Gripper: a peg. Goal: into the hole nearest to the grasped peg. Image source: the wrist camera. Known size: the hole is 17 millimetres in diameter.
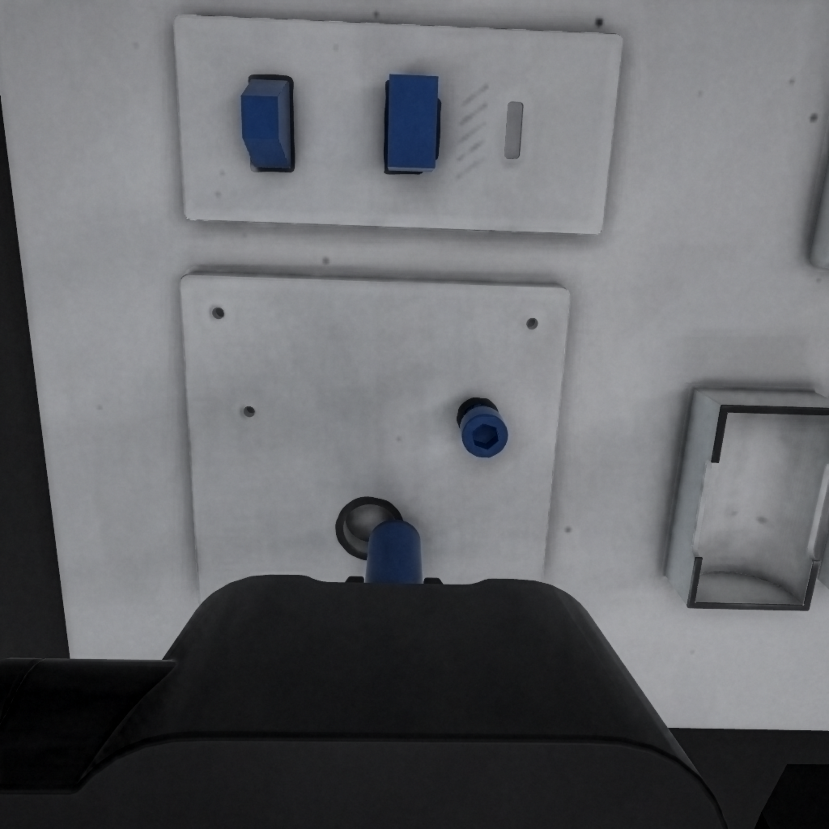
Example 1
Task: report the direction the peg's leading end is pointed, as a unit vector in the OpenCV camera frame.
[-0.02, -0.30, 0.95]
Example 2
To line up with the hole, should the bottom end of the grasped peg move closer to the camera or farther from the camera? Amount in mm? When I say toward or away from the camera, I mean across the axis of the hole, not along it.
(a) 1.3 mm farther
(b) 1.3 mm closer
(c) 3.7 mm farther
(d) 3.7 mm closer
b
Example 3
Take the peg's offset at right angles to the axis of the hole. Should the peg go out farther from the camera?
No
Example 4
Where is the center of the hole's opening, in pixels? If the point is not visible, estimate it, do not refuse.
(370, 529)
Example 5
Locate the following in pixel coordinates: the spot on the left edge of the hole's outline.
(343, 527)
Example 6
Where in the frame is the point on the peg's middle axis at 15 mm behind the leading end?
(394, 566)
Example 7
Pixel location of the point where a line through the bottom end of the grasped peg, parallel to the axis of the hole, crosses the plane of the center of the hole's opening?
(395, 534)
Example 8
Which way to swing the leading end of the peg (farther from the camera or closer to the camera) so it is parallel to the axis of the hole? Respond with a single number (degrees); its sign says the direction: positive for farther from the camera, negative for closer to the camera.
1
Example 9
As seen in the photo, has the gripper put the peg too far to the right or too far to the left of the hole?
It has put it too far to the right.
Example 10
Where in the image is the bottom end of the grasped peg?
(394, 542)
